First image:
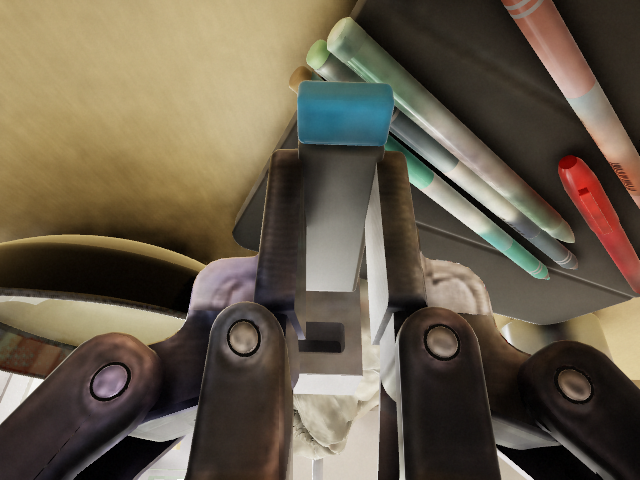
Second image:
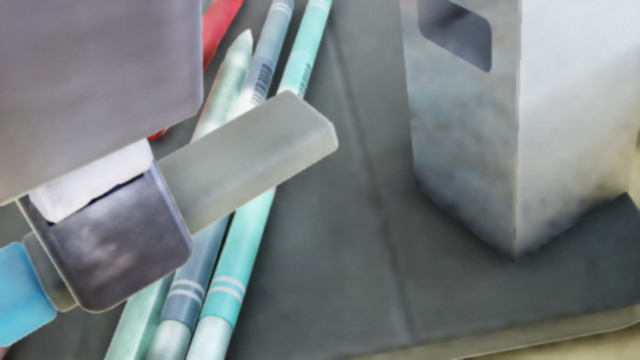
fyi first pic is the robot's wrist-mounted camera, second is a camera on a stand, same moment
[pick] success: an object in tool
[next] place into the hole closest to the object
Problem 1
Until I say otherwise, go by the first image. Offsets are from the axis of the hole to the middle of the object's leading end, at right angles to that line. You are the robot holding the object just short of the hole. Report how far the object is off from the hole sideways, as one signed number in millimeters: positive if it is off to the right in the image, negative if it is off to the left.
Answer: +4 mm
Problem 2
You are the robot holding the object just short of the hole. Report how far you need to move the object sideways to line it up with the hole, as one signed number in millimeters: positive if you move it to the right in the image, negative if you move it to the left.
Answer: -4 mm
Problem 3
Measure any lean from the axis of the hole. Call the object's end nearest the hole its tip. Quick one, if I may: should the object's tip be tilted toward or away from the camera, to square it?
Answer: Away
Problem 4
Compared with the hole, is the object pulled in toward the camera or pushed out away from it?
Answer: Pushed out
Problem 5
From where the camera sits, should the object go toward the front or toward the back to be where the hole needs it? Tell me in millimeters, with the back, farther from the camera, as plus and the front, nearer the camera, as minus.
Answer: -8 mm
